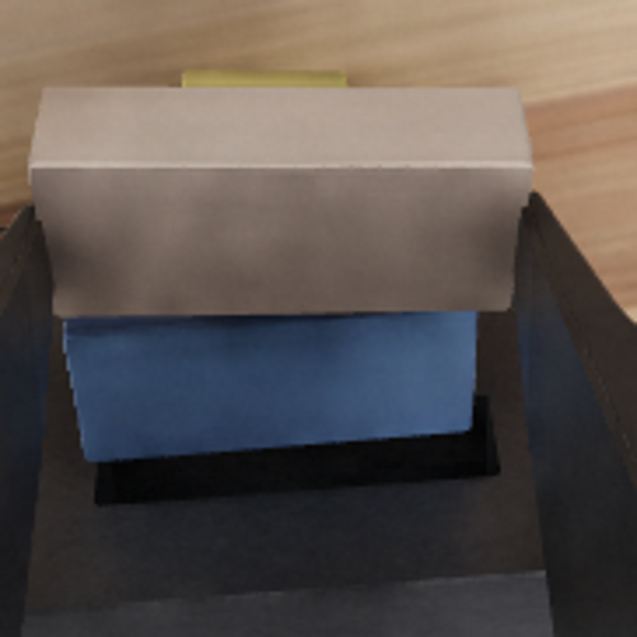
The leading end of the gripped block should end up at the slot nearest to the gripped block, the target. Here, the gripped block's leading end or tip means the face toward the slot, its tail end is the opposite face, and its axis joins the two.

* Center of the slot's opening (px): [297, 448]
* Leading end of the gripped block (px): [284, 274]
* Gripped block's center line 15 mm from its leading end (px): [284, 199]
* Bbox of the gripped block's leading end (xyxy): [51, 231, 511, 320]
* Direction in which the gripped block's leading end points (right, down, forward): [-0.05, 0.77, 0.64]
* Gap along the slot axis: 41 mm
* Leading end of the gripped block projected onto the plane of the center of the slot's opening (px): [299, 467]

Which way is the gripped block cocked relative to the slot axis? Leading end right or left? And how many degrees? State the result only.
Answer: 2.7 degrees left

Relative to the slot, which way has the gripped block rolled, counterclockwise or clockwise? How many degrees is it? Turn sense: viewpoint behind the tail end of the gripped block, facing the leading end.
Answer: 1.4 degrees clockwise

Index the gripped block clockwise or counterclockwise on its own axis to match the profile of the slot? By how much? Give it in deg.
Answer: 1.4 degrees counterclockwise

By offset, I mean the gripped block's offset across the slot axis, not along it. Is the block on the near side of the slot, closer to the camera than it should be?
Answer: Yes

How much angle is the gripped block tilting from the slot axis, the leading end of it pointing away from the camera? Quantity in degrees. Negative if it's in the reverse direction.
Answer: +5.2

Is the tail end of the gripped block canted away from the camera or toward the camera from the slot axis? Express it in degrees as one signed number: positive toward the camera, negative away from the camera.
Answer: +5.2
